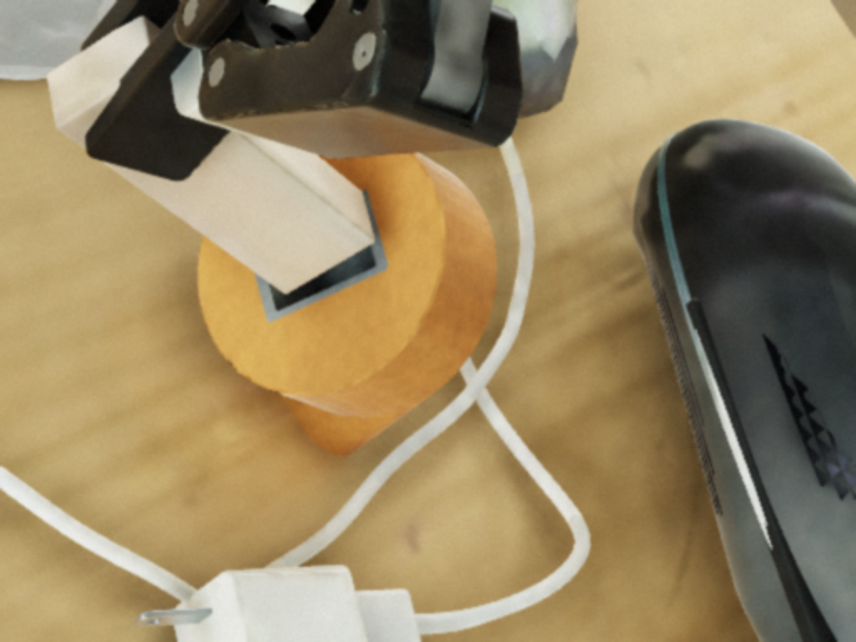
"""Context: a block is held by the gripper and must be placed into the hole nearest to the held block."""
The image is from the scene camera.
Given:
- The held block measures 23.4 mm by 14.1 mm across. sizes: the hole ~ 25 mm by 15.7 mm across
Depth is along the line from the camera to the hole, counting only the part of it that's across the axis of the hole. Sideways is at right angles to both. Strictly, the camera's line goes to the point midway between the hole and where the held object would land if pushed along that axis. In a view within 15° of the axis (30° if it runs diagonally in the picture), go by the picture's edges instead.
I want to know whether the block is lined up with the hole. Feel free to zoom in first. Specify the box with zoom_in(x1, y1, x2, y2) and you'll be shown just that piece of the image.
zoom_in(180, 60, 490, 370)
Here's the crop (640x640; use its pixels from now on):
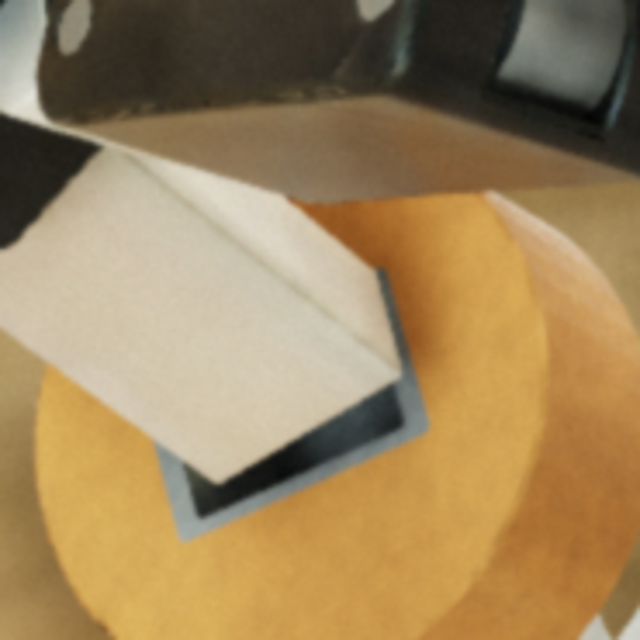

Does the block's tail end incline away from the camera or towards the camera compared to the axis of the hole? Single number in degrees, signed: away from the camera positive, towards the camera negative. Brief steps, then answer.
If it were straight, the block would be seen about 32° from end-on
It's seen about 45° from end-on
Its tail end leans 45 - 32 = 13° away from the camera, so its leading end points towards the camera
Answer: +13

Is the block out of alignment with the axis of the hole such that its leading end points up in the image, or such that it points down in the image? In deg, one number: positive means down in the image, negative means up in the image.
+8

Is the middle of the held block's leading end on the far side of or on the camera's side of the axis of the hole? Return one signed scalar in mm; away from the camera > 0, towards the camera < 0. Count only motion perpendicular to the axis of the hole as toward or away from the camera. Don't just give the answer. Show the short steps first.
Leading end at (297, 379), hole at (282, 405)
Gap along the axis ≈ 5.8 mm
Pushed straight in, it lands at (324, 392)
Its miss has a component of 32.3 px towards the camera
Scale that way ≈ 8.31 px/mm
Offset = 32.3 / 8.31 = 3.9 mm
Answer: -3.9

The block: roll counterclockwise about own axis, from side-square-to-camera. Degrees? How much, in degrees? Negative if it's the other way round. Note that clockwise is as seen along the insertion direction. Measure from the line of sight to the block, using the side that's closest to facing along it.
-29

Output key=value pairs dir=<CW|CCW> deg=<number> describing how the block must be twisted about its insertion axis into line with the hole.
dir=CW deg=5

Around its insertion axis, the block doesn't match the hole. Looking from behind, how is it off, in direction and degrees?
Counter-clockwise by 5°

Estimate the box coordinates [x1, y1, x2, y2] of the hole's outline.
[161, 288, 405, 521]

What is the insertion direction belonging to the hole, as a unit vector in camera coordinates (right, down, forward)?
[0.44, 0.21, 0.87]

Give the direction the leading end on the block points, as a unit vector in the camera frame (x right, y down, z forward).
[0.53, 0.41, 0.75]

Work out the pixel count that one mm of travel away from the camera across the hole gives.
8.3
